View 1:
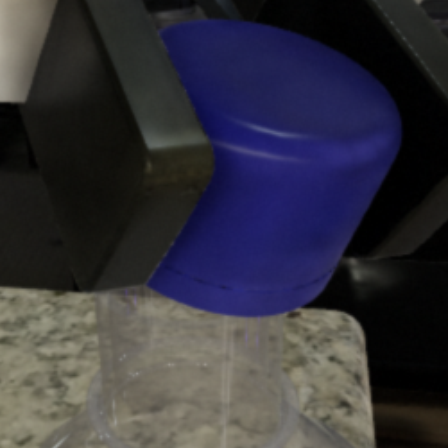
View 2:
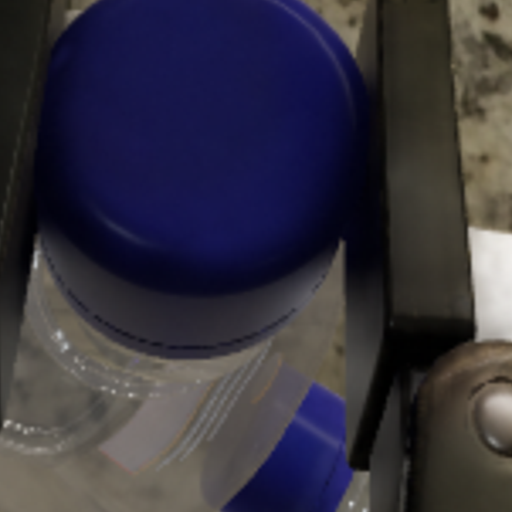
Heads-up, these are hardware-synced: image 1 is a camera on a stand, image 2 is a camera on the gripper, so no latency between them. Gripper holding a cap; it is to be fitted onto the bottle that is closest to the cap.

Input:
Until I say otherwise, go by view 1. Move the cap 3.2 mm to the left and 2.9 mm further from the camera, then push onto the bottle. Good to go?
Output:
No. Swing the cap's rear end 16 degrees to the left and 11 degrees further from the camera, pivoting on its leading end. Then make that move, and slide it straight on.
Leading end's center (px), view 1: (211, 230)
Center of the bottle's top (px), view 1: (186, 275)
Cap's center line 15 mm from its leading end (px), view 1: (248, 128)
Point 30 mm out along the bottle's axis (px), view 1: (182, 51)
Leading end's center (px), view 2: (190, 203)
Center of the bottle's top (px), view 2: (184, 251)
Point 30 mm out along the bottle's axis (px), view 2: (249, 238)
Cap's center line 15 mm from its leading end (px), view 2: (200, 139)
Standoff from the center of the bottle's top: 8.2 mm
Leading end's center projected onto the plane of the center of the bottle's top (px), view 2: (176, 208)
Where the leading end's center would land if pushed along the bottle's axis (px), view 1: (211, 286)
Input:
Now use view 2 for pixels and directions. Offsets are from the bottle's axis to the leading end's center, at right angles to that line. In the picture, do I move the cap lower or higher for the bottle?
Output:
Move it lower in the picture.
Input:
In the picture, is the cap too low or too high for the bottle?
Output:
It's too high in the picture.
